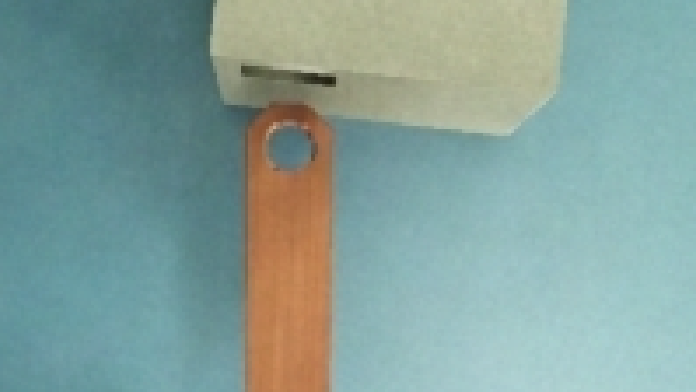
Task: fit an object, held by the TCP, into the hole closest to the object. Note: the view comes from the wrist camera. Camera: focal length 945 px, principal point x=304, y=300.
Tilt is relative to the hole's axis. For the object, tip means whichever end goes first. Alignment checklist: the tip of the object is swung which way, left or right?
left
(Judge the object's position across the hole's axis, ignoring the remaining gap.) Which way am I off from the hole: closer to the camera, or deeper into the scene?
Deeper into the scene.
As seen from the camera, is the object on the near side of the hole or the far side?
far
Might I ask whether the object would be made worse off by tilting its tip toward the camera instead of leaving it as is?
Yes
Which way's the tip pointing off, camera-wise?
Toward the camera.
